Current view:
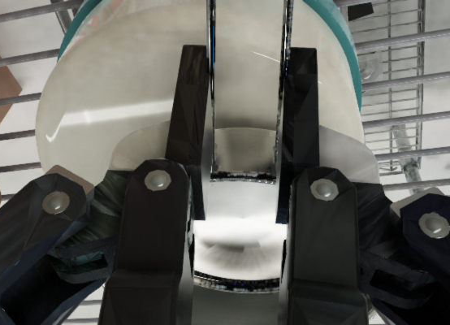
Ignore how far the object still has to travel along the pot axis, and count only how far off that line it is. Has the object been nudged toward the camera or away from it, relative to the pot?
Away from it

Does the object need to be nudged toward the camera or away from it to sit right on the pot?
Toward it

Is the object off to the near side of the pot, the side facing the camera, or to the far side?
far

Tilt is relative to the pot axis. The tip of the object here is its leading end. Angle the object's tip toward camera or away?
away

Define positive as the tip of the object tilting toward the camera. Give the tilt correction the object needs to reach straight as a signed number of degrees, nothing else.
-4

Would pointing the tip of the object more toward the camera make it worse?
Yes

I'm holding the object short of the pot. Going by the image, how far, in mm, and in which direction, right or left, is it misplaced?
20.4 mm, right
